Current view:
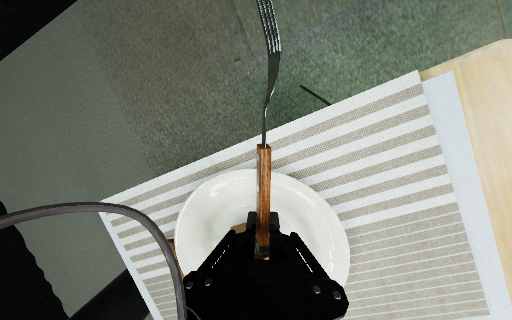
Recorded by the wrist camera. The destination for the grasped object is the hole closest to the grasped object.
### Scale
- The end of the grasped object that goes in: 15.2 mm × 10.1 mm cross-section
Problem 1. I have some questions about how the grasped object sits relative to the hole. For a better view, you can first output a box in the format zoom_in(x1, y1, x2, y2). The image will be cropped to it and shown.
zoom_in(210, 160, 310, 260)
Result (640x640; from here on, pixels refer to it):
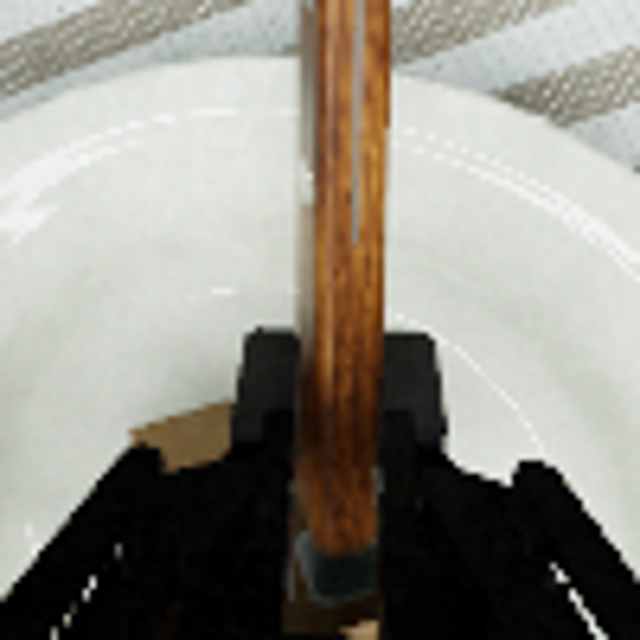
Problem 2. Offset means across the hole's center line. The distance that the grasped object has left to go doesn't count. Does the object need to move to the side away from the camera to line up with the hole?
No
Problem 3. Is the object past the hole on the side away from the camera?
Yes
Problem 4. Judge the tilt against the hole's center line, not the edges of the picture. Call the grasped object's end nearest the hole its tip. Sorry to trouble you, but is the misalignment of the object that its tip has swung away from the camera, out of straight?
Yes
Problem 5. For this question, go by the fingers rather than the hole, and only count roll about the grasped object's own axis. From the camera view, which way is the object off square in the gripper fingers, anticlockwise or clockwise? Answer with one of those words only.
anticlockwise
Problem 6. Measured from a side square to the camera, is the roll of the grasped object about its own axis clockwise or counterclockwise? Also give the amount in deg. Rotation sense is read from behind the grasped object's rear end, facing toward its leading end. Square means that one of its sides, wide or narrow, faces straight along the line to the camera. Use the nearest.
counterclockwise, 16 degrees
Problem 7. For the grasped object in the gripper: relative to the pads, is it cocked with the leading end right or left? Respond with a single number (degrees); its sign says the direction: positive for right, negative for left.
0
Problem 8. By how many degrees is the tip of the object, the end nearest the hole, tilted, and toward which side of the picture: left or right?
10° to the left
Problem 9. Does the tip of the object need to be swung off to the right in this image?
Yes.
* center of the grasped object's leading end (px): [336, 522]
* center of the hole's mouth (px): [342, 557]
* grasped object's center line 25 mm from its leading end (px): [338, 400]
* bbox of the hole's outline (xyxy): [300, 520, 386, 598]
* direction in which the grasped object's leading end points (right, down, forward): [0.00, 0.91, 0.41]
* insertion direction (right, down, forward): [0.21, 0.97, 0.14]
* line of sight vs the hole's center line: 54 degrees
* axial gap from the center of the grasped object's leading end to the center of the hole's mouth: 4.1 mm
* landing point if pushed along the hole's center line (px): [341, 545]
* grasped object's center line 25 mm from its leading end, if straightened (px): [302, 373]
